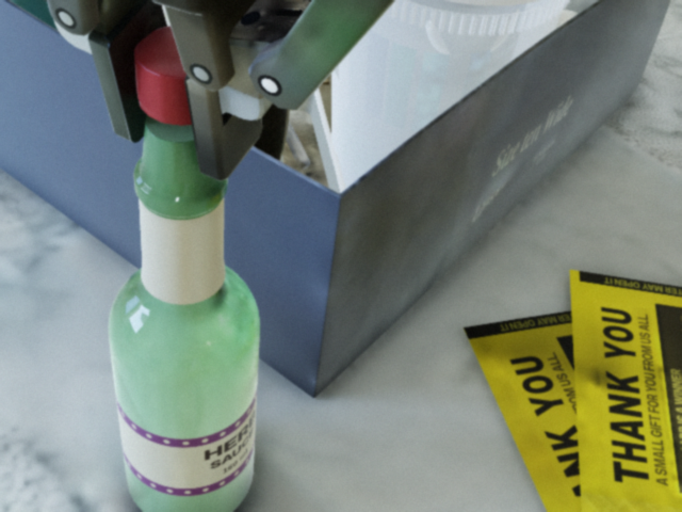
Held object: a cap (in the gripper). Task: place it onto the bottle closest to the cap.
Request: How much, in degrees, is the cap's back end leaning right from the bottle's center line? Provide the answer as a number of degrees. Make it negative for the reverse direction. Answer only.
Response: +0.4
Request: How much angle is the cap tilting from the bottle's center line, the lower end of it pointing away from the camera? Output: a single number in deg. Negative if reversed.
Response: 0.0
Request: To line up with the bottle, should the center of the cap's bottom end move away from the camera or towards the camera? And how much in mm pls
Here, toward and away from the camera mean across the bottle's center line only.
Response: 1.6 mm towards
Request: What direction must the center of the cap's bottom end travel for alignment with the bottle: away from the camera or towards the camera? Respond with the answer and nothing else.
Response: towards
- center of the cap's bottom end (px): (183, 98)
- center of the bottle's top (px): (179, 120)
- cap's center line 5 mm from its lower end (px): (183, 82)
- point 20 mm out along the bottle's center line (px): (177, 56)
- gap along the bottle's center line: 6.2 mm
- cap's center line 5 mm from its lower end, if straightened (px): (183, 82)
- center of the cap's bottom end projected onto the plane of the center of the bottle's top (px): (184, 117)
